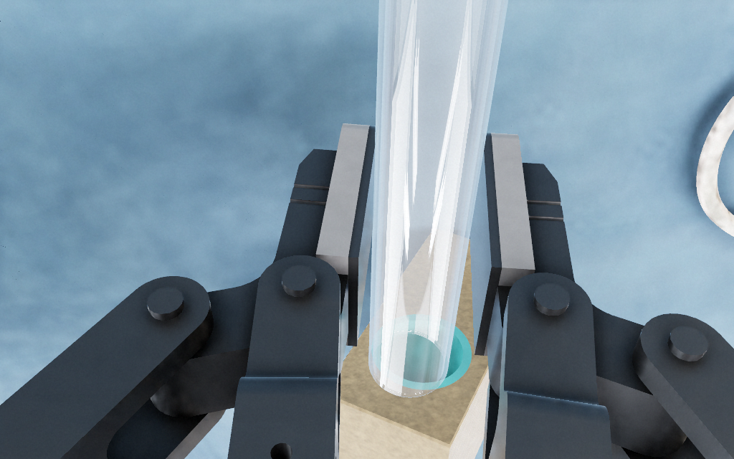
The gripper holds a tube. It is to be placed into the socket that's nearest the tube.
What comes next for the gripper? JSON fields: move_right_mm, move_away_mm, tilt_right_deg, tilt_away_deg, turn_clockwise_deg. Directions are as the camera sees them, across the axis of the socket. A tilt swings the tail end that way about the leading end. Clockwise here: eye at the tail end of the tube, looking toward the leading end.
{"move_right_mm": 3.0, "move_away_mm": 6.3, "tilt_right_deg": -1, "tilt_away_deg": 7, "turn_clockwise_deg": 0}
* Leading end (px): (408, 363)
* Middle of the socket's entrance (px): (421, 350)
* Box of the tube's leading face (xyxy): [368, 331, 448, 398]
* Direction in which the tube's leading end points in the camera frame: [-0.01, 0.69, 0.72]
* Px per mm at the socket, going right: 3.9
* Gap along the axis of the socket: 1.6 mm
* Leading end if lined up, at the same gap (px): (421, 345)
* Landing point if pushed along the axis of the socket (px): (407, 367)
